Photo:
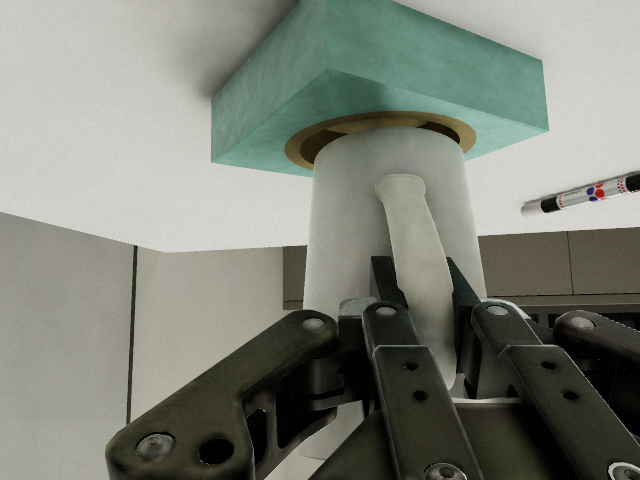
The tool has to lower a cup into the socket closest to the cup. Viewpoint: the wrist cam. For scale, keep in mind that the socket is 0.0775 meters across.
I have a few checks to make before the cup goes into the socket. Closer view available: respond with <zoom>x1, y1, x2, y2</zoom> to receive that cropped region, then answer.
<zoom>230, 40, 540, 350</zoom>
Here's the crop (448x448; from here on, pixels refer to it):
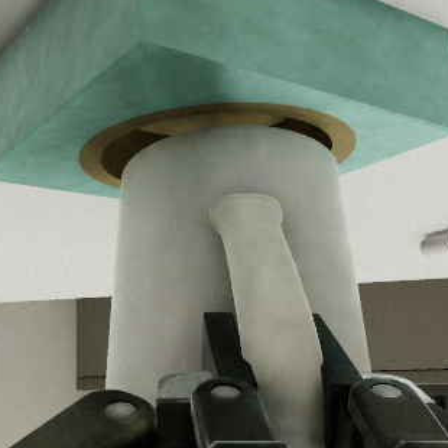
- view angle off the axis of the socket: 71 degrees
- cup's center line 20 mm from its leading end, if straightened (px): [230, 236]
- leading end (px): [227, 177]
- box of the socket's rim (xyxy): [100, 113, 332, 191]
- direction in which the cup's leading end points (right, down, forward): [0.00, -0.96, 0.29]
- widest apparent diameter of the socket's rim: 232 px
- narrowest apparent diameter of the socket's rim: 77 px

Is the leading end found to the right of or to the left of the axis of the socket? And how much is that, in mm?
4 mm right

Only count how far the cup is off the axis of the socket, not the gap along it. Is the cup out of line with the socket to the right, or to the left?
right
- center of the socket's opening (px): [214, 158]

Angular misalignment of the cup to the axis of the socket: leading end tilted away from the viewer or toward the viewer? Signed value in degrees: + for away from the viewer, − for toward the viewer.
8
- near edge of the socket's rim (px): [211, 114]
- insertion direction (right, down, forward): [-0.03, -0.99, 0.16]

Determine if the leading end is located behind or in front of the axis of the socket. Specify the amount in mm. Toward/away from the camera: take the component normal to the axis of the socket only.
6 mm in front
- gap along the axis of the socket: 9 mm
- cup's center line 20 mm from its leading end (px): [229, 234]
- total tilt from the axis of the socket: 8 degrees
